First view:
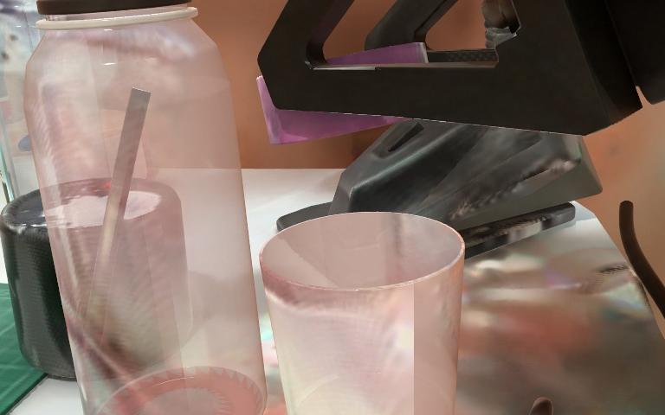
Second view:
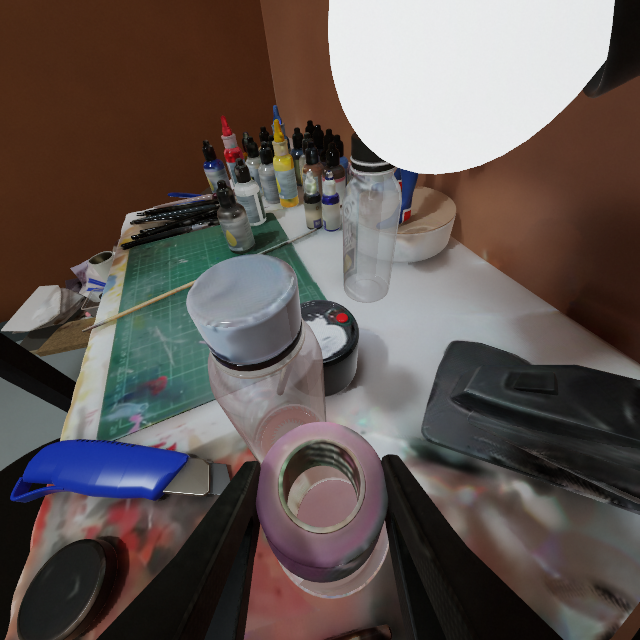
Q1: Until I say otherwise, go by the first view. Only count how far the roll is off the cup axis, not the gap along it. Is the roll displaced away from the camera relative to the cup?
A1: No
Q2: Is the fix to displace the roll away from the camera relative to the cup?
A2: Yes
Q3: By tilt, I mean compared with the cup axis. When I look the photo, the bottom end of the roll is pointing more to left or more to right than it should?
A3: right
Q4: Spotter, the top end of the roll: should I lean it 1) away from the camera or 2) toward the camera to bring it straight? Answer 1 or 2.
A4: 2
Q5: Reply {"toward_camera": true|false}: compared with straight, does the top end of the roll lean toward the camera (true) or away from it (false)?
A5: {"toward_camera": false}
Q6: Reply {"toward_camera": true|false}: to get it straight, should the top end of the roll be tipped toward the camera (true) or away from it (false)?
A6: {"toward_camera": true}
